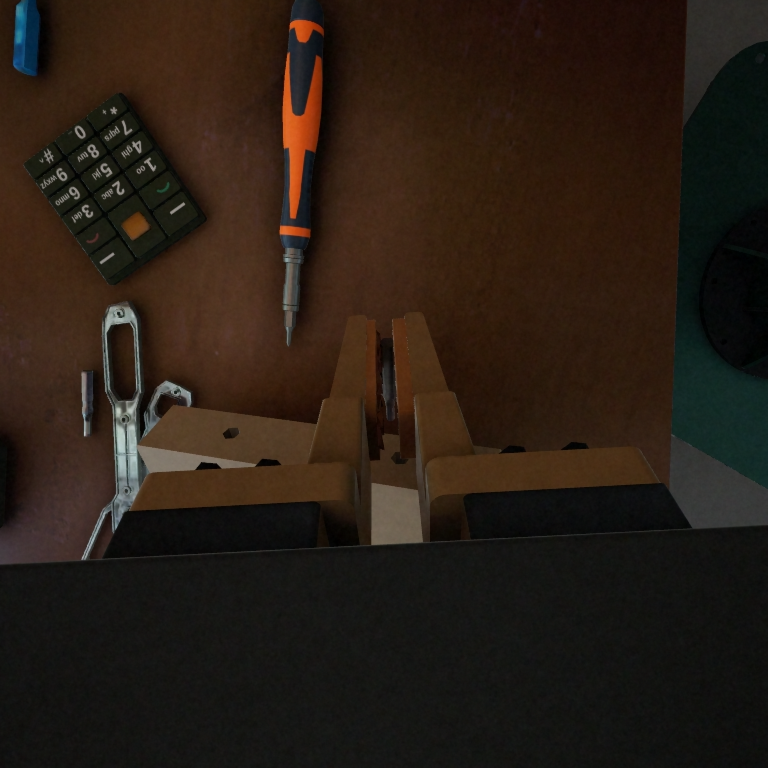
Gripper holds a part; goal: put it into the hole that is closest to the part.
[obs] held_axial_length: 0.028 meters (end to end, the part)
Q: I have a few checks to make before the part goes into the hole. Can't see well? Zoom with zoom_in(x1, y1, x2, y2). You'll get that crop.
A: zoom_in(310, 310, 500, 500)
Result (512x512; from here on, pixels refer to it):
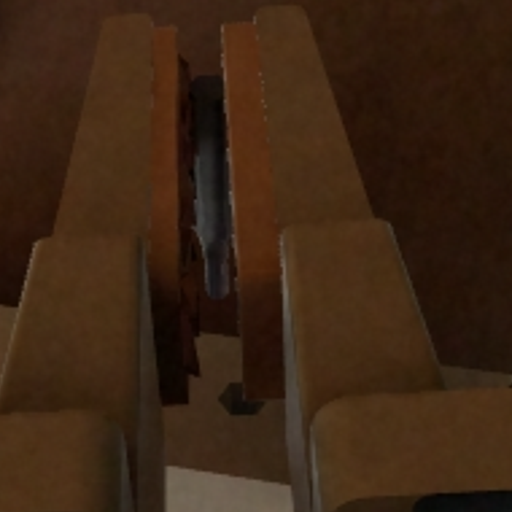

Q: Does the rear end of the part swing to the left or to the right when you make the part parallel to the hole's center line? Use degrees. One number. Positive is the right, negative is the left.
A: -1

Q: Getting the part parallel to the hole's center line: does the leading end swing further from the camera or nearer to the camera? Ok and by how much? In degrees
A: Nearer, 7°
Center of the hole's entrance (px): [243, 398]
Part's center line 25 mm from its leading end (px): [209, 112]
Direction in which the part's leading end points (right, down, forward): [0.04, 0.70, 0.71]
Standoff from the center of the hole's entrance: 15.1 mm
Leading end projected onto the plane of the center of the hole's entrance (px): [224, 395]
